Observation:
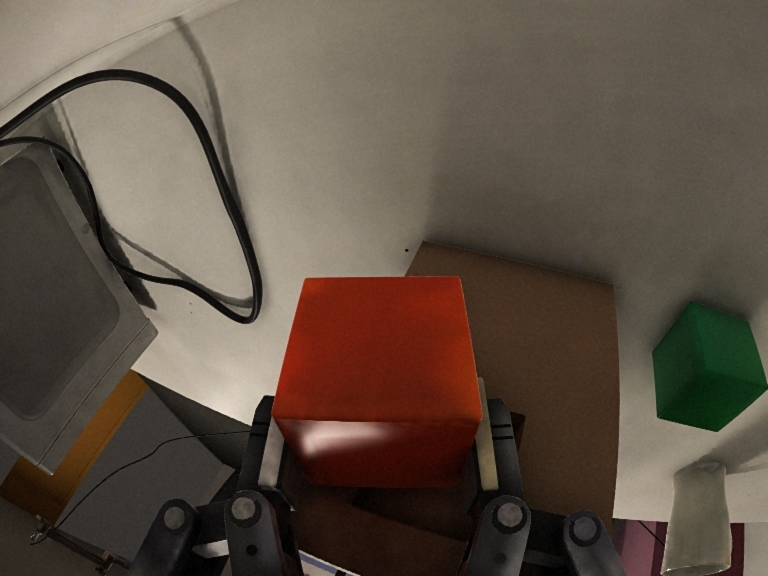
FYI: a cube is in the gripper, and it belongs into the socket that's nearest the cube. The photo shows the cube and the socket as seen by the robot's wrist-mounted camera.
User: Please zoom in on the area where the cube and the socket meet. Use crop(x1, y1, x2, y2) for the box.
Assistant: crop(130, 146, 560, 576)
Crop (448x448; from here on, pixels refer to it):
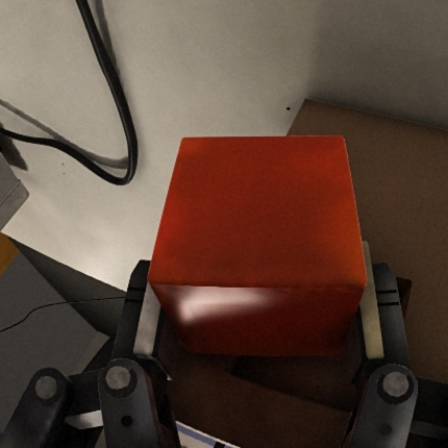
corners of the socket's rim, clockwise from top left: [278, 244], [412, 280], [379, 420], [222, 371]
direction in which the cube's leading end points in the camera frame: [0.03, 0.74, 0.67]
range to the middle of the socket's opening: 14.2 cm
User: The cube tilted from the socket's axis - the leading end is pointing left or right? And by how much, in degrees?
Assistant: 0°
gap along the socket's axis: 3.4 mm
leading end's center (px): [265, 289]
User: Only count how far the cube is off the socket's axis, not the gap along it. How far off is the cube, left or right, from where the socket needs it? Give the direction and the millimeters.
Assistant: 21.4 mm left
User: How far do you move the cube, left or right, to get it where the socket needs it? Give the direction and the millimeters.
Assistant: 21.4 mm right
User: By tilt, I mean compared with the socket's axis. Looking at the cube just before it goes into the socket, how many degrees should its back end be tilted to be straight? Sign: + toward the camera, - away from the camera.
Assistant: +2°
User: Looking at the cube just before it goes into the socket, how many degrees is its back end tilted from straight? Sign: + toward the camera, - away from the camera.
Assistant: -2°
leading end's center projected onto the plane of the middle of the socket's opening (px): [265, 293]
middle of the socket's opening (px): [325, 326]
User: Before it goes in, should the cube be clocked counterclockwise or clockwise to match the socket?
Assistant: clockwise
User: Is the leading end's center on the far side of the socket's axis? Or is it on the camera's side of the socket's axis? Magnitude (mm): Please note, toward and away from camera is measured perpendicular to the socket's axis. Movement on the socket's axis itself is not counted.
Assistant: far side, 11.3 mm
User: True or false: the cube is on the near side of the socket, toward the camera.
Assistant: False
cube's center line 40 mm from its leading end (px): [260, 220]
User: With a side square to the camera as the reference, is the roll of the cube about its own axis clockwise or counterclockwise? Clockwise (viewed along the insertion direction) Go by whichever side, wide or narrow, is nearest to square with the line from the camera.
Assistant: clockwise
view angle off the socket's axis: 22°
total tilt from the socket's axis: 2°
